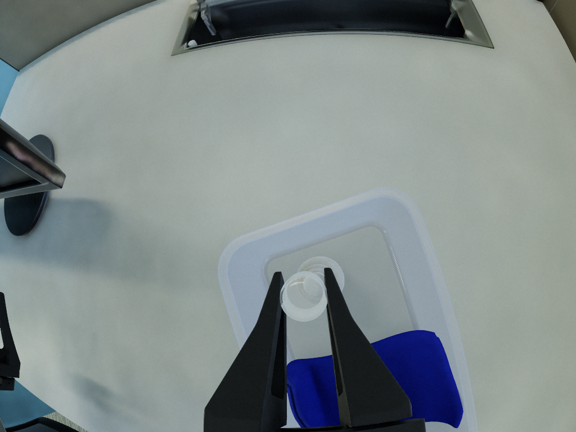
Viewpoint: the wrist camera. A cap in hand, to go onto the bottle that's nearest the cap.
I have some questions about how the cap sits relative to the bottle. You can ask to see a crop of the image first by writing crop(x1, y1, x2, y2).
crop(270, 240, 370, 340)
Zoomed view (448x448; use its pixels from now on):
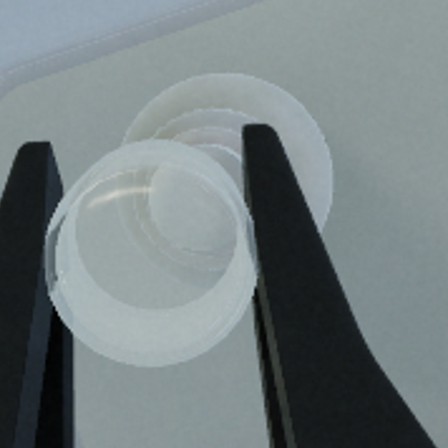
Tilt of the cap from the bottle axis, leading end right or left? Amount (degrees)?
Left, 5°
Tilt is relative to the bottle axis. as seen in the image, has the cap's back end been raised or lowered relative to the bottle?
it's been lowered.
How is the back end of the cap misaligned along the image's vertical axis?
Tilted down
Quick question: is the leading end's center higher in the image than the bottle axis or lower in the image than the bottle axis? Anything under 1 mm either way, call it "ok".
Lower
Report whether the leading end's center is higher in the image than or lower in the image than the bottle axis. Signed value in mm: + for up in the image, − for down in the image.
-3.1
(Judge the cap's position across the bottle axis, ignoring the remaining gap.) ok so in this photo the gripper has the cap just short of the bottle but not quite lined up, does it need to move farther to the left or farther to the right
farther to the right
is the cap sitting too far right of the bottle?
no
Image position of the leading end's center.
[156, 230]
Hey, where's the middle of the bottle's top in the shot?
[200, 198]
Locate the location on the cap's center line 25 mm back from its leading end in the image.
[150, 261]
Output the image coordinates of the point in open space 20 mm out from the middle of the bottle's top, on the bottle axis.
[186, 207]
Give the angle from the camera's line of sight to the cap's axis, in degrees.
7°
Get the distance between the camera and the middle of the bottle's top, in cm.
16.5 cm
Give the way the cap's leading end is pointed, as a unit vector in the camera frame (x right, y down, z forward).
[0.08, 0.14, 0.99]
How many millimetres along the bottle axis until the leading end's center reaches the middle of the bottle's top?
Can't tell exactly from nearly end-on: roughly 4 to 21 mm. A side view would help.
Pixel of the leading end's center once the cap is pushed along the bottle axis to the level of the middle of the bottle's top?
[167, 222]
